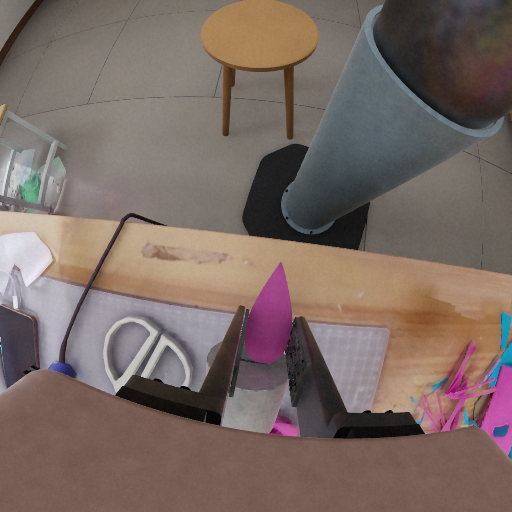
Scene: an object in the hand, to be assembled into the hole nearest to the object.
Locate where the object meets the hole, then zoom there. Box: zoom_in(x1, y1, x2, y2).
zoom_in(160, 250, 330, 420)
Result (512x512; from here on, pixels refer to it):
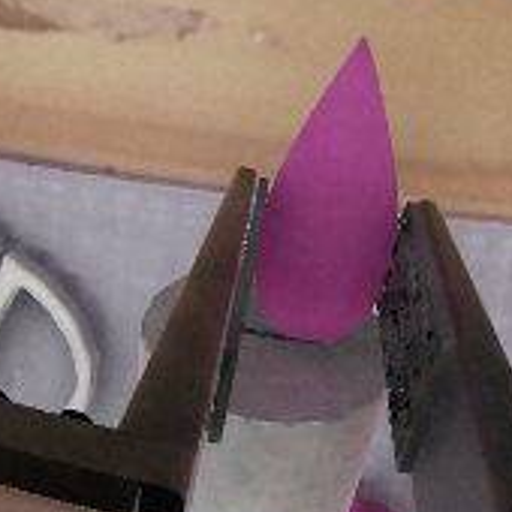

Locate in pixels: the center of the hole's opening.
(271, 335)

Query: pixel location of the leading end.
(307, 339)

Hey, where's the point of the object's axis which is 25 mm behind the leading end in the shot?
(327, 235)

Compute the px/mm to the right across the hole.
4.8

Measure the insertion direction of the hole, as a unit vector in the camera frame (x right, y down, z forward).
[-0.16, 0.95, 0.27]

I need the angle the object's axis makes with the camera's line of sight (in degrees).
54.0 degrees

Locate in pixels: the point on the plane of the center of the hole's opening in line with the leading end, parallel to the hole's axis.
(304, 348)

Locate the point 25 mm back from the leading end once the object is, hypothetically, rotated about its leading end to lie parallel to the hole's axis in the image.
(330, 237)

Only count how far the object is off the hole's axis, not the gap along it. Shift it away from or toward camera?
Away

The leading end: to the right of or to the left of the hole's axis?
Right

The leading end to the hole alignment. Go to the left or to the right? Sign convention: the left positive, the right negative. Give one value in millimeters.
7.3
